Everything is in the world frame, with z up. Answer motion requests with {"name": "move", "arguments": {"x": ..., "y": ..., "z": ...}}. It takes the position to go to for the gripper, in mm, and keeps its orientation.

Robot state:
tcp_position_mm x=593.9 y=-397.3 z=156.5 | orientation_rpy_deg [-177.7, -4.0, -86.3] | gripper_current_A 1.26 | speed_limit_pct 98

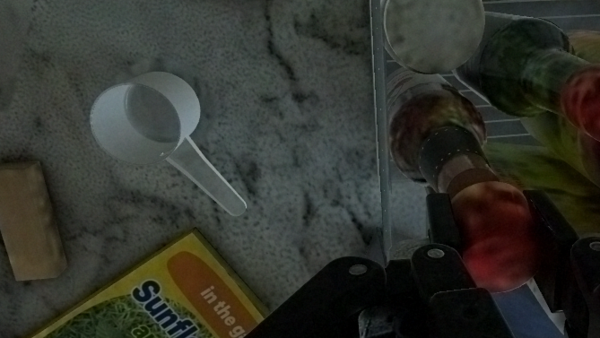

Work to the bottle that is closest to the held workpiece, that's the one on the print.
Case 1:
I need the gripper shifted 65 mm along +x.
{"name": "move", "arguments": {"x": 658.9, "y": -397.3, "z": 156.5}}
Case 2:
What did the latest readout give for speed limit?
98%
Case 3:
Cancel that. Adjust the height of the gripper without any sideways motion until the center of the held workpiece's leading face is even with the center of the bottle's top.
{"name": "move", "arguments": {"x": 593.9, "y": -397.3, "z": 131.5}}
